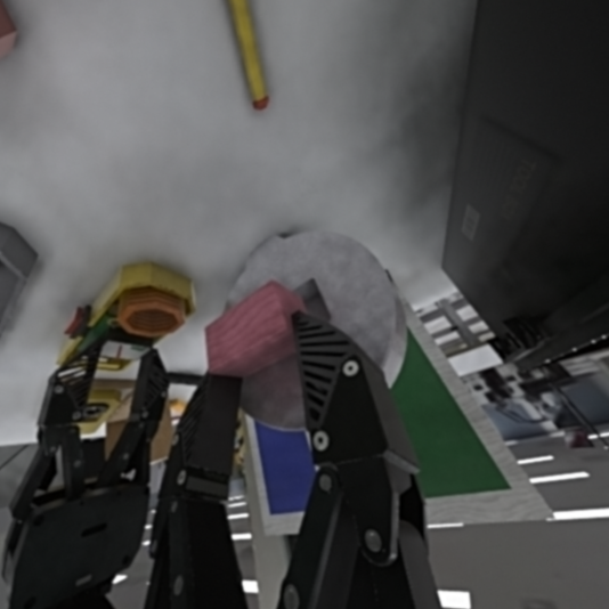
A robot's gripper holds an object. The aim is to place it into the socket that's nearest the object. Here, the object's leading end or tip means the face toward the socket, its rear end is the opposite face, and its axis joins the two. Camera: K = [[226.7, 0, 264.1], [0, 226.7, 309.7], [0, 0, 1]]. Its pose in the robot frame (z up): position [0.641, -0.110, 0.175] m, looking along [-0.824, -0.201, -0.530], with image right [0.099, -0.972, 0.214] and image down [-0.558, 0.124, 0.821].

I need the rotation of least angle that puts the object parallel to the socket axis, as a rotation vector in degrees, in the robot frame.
[0, 0, 0]
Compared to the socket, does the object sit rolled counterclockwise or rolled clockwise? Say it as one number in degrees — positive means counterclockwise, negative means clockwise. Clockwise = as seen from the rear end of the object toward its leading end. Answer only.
0
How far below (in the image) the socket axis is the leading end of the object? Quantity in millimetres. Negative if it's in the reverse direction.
15.8
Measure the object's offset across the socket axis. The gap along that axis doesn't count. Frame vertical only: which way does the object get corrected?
Toward the top
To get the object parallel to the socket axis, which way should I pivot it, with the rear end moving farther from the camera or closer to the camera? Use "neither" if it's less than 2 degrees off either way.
neither
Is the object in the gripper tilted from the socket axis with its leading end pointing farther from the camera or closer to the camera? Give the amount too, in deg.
0 degrees
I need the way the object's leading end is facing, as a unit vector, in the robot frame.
[-0.70, -0.72, -0.01]
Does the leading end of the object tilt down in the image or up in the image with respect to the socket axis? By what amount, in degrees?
1 degree up
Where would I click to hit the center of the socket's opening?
[283, 319]
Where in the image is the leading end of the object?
[272, 338]
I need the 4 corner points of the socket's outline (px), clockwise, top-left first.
[246, 320], [313, 276], [332, 319], [254, 360]
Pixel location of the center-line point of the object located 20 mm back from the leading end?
[253, 332]
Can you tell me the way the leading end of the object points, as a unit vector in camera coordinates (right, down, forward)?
[0.63, 0.29, 0.72]
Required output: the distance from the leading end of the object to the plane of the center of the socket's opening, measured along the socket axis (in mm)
3.3
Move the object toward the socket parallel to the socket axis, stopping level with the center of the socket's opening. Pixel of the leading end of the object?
[274, 339]
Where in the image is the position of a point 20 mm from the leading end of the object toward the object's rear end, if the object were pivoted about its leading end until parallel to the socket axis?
[253, 332]
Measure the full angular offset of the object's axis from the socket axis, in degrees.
1
